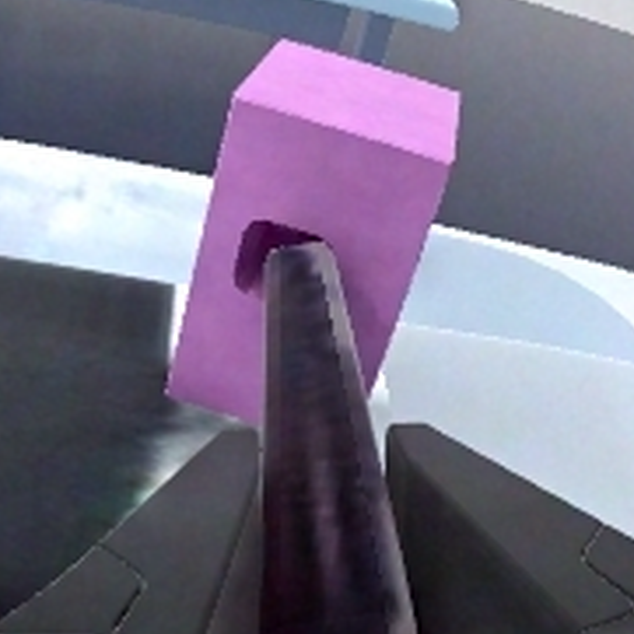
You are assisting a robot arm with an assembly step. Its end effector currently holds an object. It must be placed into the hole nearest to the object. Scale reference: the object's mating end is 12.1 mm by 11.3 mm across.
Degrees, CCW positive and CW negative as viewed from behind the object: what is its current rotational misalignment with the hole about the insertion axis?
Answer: 23.2°
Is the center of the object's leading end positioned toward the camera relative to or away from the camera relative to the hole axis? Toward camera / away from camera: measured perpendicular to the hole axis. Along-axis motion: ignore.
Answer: Toward
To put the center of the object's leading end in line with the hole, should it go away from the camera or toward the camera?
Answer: Away
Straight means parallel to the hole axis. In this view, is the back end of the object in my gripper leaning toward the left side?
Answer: No
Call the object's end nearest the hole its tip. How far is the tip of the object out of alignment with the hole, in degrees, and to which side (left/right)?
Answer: 11.4 degrees, left
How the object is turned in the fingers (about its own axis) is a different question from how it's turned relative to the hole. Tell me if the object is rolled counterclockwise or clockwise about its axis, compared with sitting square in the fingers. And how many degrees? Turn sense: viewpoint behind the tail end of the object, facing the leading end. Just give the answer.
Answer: 8.5 degrees counterclockwise
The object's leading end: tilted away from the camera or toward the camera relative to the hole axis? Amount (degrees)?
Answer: 4.8 degrees away
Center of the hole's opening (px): (282, 266)
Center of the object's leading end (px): (301, 270)
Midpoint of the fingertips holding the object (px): (312, 472)
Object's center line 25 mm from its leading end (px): (309, 346)
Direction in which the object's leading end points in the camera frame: [0.03, -0.51, 0.86]
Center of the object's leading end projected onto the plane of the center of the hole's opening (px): (304, 263)
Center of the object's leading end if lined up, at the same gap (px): (278, 273)
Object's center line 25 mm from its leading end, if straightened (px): (271, 345)
